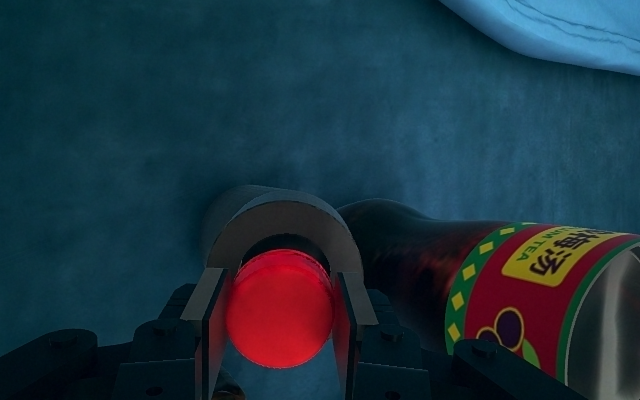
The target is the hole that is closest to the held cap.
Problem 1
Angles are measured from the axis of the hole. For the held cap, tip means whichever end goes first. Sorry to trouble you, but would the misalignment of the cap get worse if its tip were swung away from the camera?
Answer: No
